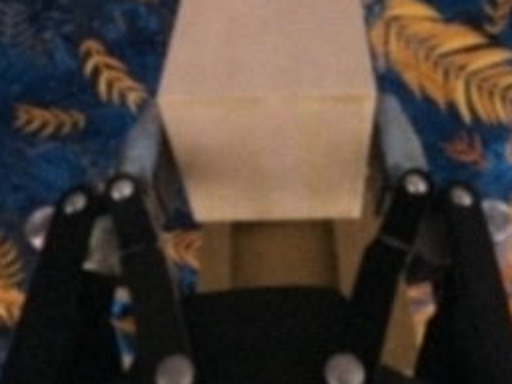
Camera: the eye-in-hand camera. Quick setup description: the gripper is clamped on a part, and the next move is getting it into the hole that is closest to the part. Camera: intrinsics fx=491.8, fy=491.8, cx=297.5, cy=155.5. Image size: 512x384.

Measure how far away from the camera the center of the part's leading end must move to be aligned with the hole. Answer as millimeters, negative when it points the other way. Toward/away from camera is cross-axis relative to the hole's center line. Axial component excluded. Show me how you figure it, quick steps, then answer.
Leading end at [278, 158], hole at [283, 260]
Gap along the axis ≈ 94.3 mm
Pushed straight in, it lands at [285, 270]
Its miss has a component of 9.8 px toward the camera
Scale that way ≈ 1.65 px/mm
Offset = 9.8 / 1.65 = 5.9 mm
So: 5.9

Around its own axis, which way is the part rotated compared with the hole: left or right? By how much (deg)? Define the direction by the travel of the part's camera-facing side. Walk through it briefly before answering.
Across its leading end, its midline runs from [203, 160] to [352, 156]
Matched to the hole, that would run from [203, 162] to [352, 155]
So it's rolled about 2° left
So: left, 2 deg

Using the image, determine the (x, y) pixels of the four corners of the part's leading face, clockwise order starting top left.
[210, 109], [346, 106], [359, 218], [194, 222]

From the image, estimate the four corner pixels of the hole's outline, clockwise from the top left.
[229, 217], [334, 212], [344, 310], [224, 316]

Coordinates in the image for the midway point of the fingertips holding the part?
[273, 99]

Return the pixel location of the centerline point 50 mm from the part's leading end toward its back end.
[270, 57]

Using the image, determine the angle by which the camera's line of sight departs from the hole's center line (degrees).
29 deg

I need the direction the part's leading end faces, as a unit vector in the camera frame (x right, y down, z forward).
[0.02, 0.65, 0.76]

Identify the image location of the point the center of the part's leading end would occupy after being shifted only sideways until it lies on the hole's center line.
[275, 147]
